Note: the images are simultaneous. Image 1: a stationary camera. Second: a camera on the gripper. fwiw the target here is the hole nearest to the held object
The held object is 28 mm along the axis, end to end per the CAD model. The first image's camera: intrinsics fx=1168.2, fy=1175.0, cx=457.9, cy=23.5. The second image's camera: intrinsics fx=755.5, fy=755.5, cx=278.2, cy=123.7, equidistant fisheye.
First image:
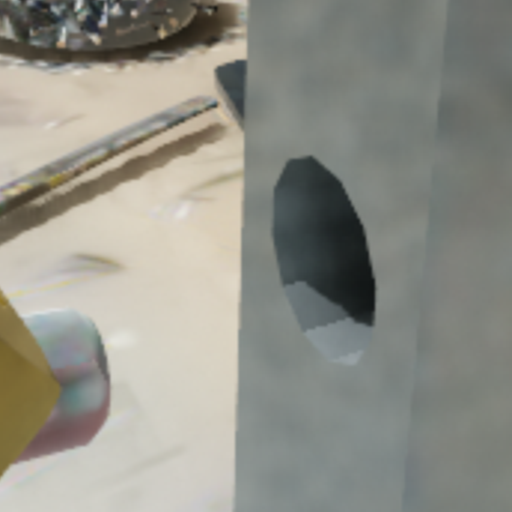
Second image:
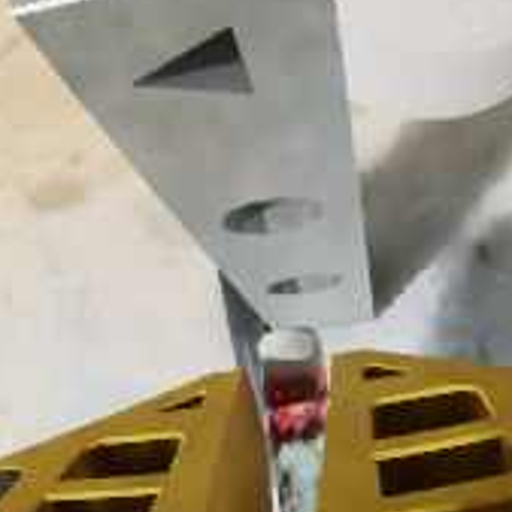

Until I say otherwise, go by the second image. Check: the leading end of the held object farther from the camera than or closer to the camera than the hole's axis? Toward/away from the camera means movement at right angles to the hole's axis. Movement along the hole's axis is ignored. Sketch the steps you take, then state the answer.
The second image: leading end at [289, 334], hole at [273, 217]
The first image: leading end at [91, 371], hole at [320, 259]
Let g be the gap along the axis, d the offset away from the second image's camera, and s the offset to the right in the second image
s ≈ -0.1 mm
In the second image it looks 15.9 mm out along the axis: 0.94 g + 0.33 d = 15.9
In the first image it looks 2.8 mm across the axis (down is positive): 0.75 d + 0.66 s = 2.8
Solving: g = 15.6 mm, d = 3.8 mm
=> Farther
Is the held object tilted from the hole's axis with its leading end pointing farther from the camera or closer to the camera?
Farther
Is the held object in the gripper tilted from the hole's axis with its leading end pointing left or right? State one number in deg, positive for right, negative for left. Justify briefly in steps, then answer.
Leading end at [289, 334]
20 mm back along its center line: [309, 482]
If it were straight, that would be at [310, 482]
The difference has a component of 1.2 px left
At about 7.9 px/mm, that's 1.2 / 7.9 = 0.2 mm
Its rear end leans asin(0.2 / 20) = 1° that way, so its leading end points right
=> 1
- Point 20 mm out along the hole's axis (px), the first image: [14, 344]
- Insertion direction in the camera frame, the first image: [0.81, -0.13, 0.57]
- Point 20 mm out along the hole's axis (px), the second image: [294, 363]
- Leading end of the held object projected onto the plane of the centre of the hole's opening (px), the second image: [273, 226]
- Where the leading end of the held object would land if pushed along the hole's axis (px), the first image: [314, 304]
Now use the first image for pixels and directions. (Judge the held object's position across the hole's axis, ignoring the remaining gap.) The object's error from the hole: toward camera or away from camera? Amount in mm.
Away from camera, 2.6 mm.
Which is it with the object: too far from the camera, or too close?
Too far from the camera, 2.6 mm.
